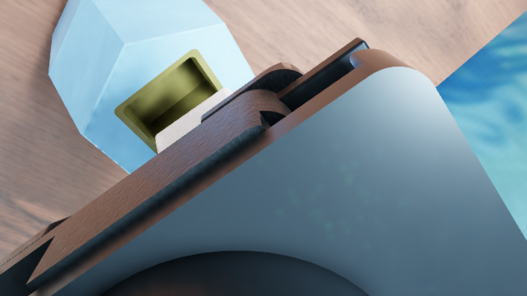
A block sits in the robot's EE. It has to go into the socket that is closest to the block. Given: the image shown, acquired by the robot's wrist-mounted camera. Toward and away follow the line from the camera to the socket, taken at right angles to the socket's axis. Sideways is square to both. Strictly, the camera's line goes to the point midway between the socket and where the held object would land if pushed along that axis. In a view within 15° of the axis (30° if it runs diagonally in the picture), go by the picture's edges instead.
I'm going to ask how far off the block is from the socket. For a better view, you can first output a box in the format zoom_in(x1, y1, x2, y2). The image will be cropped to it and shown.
zoom_in(60, 10, 300, 250)
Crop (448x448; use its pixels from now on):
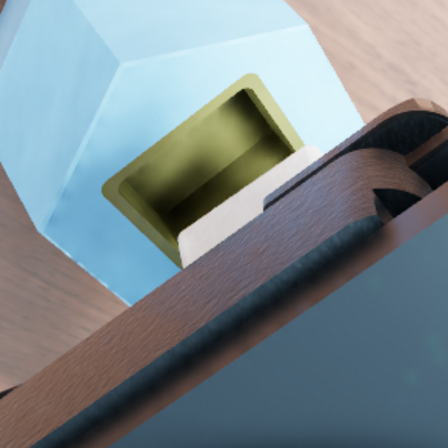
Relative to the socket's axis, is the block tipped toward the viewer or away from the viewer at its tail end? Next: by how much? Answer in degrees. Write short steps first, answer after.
Leading end at (289, 237)
10 mm back along its center line: (300, 270)
If it were straight, that would be at (315, 270)
The difference has a component of 7.4 px toward the viewer
At about 3.4 px/mm, that's 7.4 / 3.4 = 2.2 mm
Its tail end leans asin(2.2 / 10) = 13° that way, so its leading end points away from the viewer
=> 13 degrees toward
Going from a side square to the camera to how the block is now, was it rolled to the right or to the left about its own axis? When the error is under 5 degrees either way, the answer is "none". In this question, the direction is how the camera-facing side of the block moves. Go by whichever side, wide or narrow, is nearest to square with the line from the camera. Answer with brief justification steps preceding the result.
Across its leading end, its midline runs from (223, 281) to (356, 191)
Square to the camera, that would run from (210, 263) to (366, 211)
So it's rolled about 20° to the left
=> left
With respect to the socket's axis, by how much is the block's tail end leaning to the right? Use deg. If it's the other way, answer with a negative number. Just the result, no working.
-12
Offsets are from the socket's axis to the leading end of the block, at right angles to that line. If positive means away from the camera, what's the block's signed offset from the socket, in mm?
+2.1 mm
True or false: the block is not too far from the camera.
False
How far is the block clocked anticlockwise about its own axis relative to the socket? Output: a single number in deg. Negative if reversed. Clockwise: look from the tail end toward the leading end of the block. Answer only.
6
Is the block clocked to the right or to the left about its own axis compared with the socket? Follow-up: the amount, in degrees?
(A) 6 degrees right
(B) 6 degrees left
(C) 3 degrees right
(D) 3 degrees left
B
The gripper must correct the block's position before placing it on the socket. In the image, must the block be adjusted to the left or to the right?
To the left
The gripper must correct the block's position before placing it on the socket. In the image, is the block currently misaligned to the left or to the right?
To the right
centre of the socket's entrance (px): (220, 182)
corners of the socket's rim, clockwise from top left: (113, 187), (248, 83), (313, 176), (196, 268)
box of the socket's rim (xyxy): [113, 83, 313, 268]
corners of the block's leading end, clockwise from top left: (172, 234), (310, 137), (396, 239), (270, 324)
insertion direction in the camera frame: [-0.53, -0.62, 0.58]
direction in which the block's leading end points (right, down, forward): [-0.27, -0.61, 0.74]
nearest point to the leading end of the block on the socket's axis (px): (268, 244)
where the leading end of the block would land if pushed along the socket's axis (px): (241, 176)
